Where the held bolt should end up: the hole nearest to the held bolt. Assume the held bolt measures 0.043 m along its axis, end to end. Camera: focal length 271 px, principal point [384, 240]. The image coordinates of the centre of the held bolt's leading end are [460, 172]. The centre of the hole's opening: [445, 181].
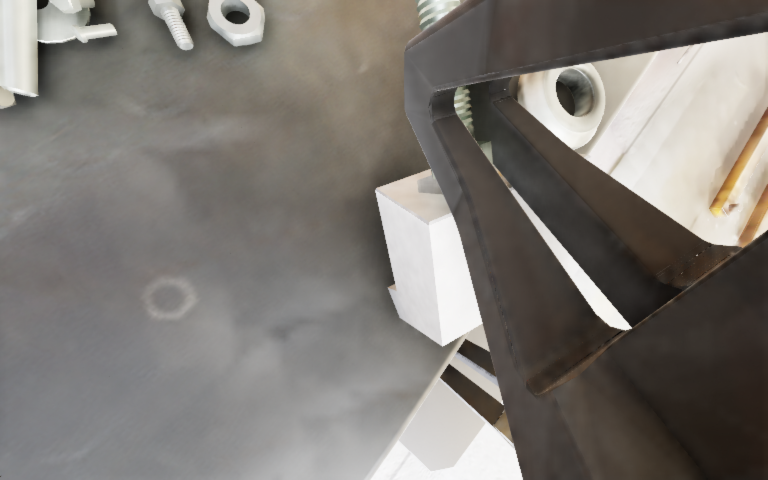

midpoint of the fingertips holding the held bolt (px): [430, 74]
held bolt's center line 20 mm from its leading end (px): [448, 82]
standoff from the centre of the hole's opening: 2.8 mm
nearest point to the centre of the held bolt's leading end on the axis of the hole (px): [445, 171]
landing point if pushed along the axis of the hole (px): [460, 182]

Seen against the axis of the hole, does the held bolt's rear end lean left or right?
left

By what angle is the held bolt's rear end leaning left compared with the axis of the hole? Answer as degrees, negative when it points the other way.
5

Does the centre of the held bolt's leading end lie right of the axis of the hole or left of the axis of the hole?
right

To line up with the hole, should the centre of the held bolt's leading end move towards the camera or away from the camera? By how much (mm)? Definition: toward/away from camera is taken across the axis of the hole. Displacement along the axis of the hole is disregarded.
1.7 mm away

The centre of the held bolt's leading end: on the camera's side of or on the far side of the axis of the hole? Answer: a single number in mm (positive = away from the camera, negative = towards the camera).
-1.7

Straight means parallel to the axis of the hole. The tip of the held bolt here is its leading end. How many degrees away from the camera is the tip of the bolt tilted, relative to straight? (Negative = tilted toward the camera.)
-6°

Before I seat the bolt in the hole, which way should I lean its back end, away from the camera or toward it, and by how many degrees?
Toward the camera, by 6 degrees.
